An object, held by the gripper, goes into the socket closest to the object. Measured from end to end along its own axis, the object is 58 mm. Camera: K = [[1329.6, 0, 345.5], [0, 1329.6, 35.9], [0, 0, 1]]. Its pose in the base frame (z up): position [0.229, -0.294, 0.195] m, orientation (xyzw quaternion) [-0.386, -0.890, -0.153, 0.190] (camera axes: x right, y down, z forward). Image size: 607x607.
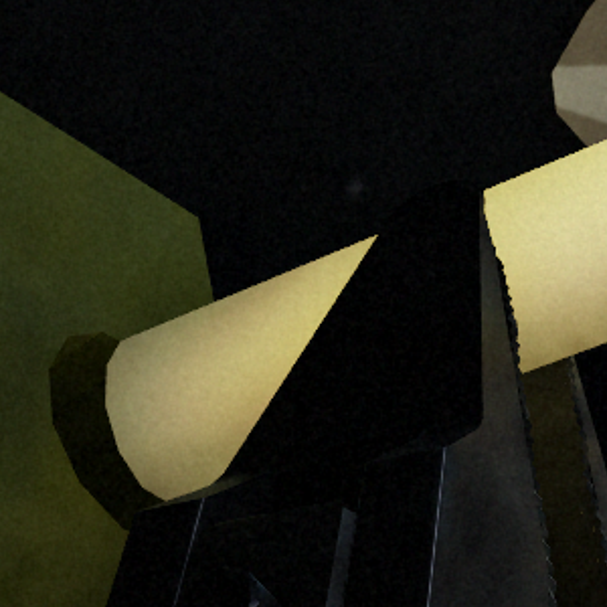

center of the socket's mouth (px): [132, 433]
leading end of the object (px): [155, 417]
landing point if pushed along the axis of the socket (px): [130, 434]

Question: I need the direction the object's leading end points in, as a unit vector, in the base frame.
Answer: [0.79, -0.16, -0.60]

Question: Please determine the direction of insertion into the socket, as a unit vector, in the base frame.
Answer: [0.85, 0.00, -0.52]

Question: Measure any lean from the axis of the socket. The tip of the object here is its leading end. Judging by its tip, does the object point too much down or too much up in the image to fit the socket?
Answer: up

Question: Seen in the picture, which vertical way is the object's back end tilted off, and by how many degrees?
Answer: Down, 11°

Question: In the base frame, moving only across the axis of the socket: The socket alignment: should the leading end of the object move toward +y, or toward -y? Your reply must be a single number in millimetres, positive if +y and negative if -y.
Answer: 0

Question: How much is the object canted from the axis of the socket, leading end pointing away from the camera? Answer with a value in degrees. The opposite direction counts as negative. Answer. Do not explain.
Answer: -1

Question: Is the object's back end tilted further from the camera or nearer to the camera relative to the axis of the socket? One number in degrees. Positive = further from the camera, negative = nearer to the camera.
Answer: 1

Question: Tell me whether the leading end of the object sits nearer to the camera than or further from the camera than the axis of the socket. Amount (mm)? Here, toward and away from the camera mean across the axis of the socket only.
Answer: 0 mm
